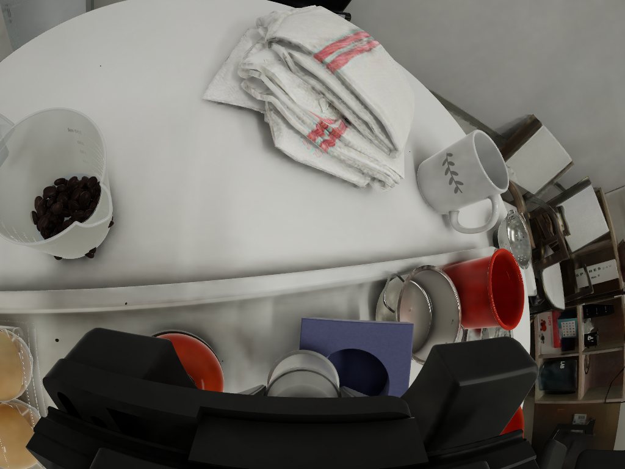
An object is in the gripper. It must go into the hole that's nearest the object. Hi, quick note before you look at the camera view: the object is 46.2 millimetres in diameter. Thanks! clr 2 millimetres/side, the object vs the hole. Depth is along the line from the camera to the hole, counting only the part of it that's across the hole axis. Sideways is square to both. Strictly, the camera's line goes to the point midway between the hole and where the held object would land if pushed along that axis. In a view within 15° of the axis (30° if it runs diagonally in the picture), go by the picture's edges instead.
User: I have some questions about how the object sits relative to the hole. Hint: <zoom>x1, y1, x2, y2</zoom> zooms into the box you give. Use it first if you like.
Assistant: <zoom>140, 169, 440, 469</zoom>
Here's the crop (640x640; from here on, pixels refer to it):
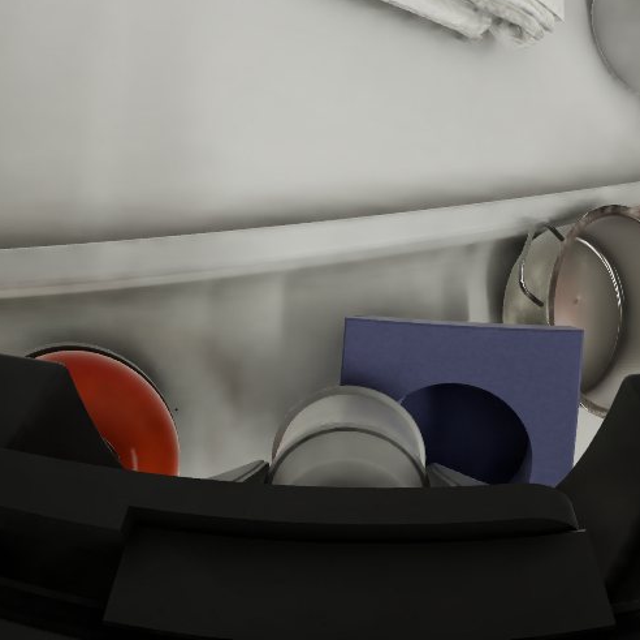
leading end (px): (348,458)
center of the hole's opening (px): (450,461)

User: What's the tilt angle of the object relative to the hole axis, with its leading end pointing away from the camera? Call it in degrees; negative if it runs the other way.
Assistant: 8

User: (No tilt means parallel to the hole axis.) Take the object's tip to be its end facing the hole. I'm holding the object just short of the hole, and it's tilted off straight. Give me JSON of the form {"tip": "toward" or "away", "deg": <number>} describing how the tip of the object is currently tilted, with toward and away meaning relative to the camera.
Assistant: {"tip": "away", "deg": 8}
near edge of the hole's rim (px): (496,396)
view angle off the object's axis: 13 degrees
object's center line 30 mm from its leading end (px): (347,482)
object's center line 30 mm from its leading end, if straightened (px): (320,482)
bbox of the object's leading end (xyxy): [272, 385, 424, 527]
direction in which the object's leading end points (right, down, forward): [-0.02, 0.27, 0.96]
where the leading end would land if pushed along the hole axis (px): (353,453)
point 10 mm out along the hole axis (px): (446,469)

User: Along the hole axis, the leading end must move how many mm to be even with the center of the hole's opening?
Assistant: Unclear when looking along the axis: about 0 to 19 mm. A look from the side would help.
